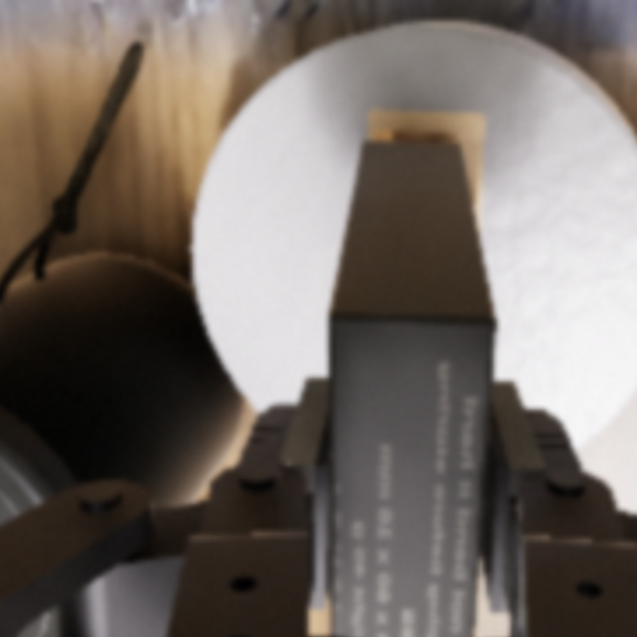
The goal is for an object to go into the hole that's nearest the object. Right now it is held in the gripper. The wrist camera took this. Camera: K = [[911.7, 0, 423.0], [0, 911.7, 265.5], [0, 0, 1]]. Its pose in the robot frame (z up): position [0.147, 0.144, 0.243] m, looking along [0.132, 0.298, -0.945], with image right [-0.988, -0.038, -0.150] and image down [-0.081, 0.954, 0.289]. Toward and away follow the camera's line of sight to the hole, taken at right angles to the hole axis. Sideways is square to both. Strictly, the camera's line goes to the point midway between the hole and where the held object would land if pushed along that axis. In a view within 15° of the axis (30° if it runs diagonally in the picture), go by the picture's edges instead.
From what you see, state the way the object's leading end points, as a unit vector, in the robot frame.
[0.17, -0.09, -0.98]
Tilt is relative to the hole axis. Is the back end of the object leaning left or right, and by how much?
Right, 11°
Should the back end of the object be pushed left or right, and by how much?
Left, 11°
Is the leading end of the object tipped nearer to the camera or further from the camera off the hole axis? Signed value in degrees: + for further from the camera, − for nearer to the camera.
-1
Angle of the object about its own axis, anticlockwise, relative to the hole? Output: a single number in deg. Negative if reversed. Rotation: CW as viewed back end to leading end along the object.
-1
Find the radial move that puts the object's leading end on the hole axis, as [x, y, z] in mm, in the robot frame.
[-3.0, 0.0, 0.0]
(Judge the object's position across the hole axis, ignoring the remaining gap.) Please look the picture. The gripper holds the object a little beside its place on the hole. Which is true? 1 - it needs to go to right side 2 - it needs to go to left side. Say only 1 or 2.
1
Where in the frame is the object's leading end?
(407, 282)
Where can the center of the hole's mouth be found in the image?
(423, 277)
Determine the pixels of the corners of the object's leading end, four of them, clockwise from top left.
(361, 139), (462, 142), (448, 409), (359, 407)
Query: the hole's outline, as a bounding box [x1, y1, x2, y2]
[375, 130, 477, 413]
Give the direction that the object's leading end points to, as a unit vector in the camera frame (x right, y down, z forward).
[-0.01, -0.38, 0.93]
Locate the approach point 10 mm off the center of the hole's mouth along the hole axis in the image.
(417, 290)
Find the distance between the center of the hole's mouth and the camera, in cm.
22.3 cm
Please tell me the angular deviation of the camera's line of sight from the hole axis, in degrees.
20
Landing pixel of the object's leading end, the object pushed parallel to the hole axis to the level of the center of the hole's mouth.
(411, 276)
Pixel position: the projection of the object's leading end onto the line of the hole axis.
(420, 284)
